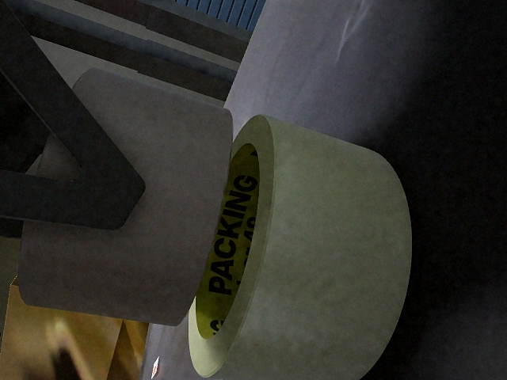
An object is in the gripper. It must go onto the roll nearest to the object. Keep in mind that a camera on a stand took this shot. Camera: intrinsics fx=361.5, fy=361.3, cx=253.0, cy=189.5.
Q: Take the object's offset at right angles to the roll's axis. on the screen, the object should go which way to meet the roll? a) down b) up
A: a

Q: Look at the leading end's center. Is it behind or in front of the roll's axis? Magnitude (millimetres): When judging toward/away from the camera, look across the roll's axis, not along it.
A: behind, 2 mm

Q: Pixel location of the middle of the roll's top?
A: (222, 236)

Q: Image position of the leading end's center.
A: (199, 213)

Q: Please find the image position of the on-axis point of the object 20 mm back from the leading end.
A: (148, 202)

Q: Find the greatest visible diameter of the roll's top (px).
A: 269 px

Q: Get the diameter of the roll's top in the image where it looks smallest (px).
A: 65 px

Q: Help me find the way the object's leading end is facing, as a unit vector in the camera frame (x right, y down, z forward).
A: [0.93, 0.24, 0.27]

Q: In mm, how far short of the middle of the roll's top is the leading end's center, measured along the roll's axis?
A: 11 mm

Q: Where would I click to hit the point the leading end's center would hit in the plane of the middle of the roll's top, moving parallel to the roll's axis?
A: (225, 220)

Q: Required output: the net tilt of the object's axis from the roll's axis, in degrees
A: 1°
